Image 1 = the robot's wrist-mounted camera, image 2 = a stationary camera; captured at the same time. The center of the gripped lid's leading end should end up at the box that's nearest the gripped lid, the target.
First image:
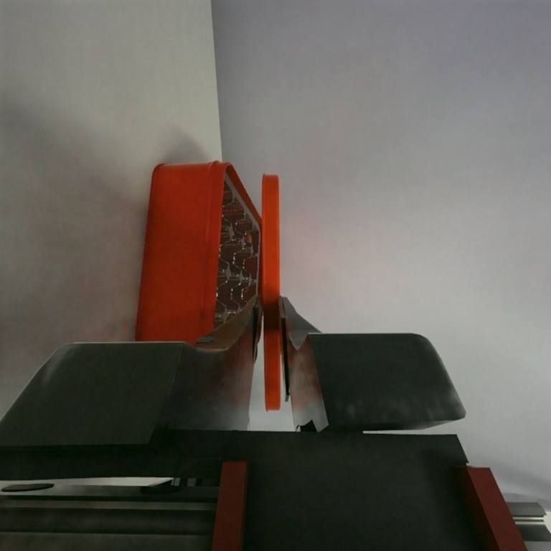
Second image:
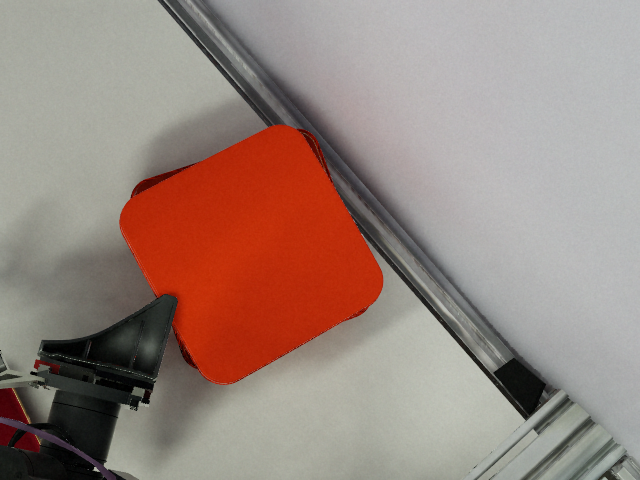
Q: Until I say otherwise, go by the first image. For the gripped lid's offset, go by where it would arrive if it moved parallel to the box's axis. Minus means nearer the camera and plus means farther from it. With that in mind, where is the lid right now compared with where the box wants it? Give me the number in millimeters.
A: -2 mm

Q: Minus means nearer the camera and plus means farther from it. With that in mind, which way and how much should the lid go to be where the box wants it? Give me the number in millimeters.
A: +2 mm

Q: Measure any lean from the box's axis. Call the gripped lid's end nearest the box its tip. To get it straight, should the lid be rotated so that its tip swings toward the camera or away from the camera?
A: Away from the camera

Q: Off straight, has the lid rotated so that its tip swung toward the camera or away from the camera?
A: Toward the camera

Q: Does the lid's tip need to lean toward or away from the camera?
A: It needs to lean away from the camera.

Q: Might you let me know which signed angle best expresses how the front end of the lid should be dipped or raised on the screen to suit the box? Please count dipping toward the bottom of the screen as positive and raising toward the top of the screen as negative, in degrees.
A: -2°

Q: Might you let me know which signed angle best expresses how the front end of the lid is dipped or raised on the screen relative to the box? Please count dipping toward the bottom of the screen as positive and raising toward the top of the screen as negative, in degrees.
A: +2°

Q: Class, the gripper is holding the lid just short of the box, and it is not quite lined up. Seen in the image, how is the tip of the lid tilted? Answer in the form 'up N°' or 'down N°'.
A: down 2°

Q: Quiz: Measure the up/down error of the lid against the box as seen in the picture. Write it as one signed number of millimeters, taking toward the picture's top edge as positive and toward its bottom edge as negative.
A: -7 mm

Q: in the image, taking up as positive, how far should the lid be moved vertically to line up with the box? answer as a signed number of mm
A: +7 mm
